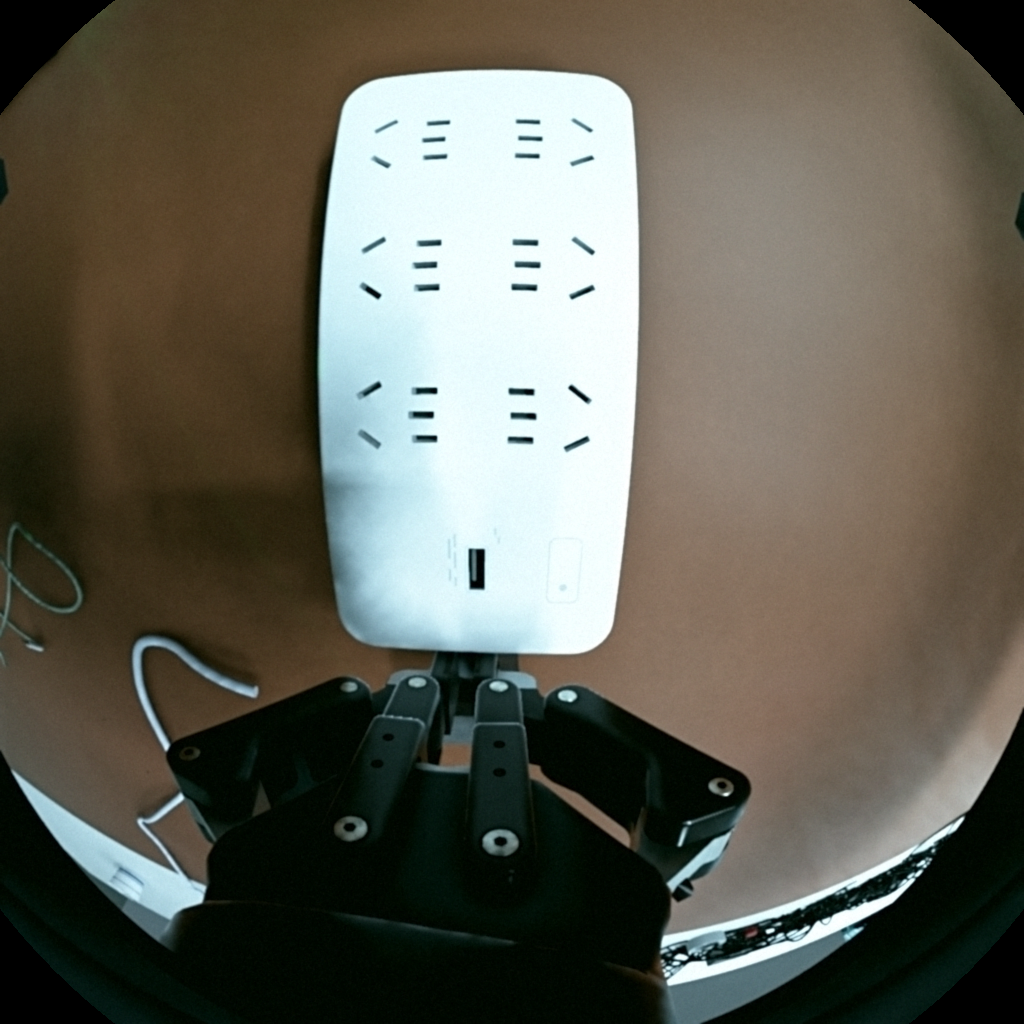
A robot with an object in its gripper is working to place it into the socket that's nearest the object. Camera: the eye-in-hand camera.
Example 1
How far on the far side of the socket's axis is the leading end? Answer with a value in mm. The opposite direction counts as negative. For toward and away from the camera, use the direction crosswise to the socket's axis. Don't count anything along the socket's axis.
+0.2

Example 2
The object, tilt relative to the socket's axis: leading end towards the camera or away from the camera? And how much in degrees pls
4 degrees towards

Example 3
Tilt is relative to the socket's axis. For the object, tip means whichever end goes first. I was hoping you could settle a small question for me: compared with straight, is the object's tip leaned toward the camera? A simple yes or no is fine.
Yes

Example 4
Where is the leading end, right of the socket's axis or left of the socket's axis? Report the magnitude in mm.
0.2 mm left
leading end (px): (469, 672)
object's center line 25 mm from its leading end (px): (468, 613)
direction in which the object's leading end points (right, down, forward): [-0.03, 0.96, 0.28]
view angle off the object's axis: 53 degrees
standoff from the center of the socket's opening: 9.9 mm
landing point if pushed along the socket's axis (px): (470, 691)
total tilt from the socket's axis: 4 degrees
